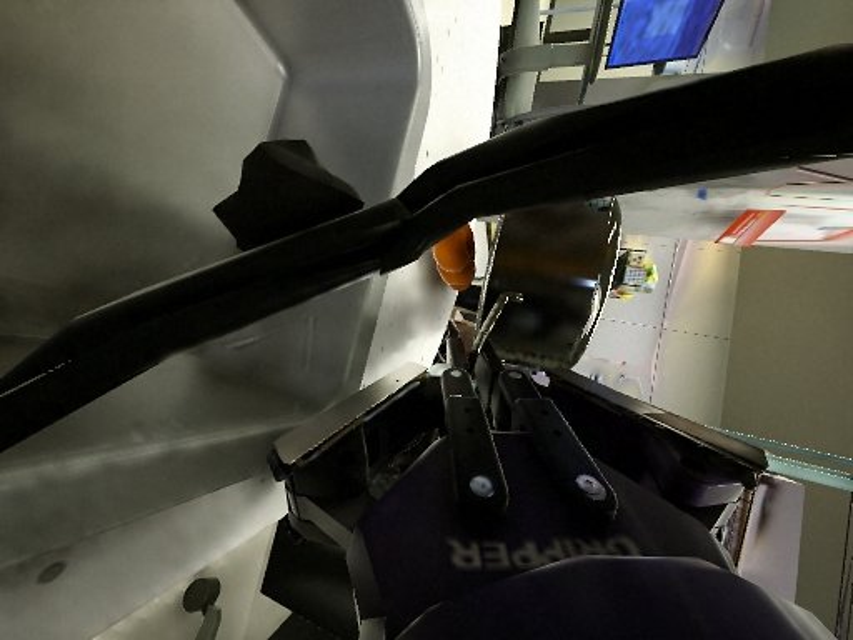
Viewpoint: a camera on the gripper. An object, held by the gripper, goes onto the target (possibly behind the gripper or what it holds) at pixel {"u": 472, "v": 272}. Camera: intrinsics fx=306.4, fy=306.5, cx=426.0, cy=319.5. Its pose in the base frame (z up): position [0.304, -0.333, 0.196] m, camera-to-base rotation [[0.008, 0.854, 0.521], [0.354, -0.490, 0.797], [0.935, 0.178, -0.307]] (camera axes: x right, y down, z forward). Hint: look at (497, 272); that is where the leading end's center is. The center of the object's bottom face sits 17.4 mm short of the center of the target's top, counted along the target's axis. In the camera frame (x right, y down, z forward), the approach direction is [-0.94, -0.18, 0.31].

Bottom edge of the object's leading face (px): (477, 359)
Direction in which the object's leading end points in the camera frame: [-0.93, -0.23, 0.28]
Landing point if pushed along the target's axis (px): (473, 269)
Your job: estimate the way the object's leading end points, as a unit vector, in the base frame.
[-0.06, 0.00, -1.00]
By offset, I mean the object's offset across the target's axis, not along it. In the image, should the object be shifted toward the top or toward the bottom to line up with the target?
Toward the bottom
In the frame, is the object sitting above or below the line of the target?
Above
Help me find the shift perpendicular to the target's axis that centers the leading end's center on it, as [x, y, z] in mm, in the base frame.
[0.9, -3.5, 0.0]
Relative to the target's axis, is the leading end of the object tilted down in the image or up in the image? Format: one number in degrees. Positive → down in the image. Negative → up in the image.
-3.2
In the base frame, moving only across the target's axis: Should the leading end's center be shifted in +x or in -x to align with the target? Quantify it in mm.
1 mm +x
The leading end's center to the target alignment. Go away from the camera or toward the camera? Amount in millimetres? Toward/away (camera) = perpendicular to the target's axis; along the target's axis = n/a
Hard to tell from this view: probably between 19 mm toward and 7 mm away. I'd look again from closer, or from another side.
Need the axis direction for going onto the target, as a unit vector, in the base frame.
[0.00, 0.00, -1.00]
